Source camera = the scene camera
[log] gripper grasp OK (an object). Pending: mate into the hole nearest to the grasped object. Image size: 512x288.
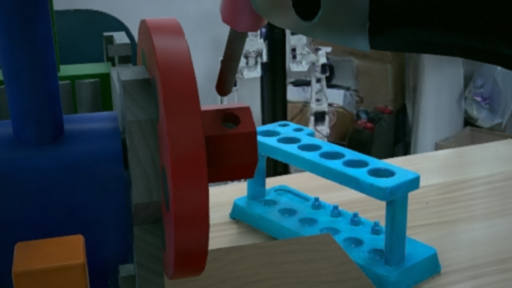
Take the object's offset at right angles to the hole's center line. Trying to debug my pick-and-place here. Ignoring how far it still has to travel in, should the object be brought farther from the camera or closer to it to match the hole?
Closer
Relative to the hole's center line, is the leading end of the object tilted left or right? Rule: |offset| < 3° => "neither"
left
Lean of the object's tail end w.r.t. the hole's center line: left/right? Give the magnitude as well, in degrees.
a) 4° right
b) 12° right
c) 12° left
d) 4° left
a
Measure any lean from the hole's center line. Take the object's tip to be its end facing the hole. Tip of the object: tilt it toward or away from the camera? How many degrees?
Away, 3°
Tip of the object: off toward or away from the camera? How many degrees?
Toward, 3°
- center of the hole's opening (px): (230, 120)
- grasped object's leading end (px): (222, 93)
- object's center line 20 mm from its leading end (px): (235, 45)
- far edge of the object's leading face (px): (223, 87)
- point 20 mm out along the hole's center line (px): (238, 75)
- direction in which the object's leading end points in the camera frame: [-0.21, 0.60, 0.77]
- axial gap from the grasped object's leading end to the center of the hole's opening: 1.3 mm
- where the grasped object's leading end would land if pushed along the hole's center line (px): (222, 95)
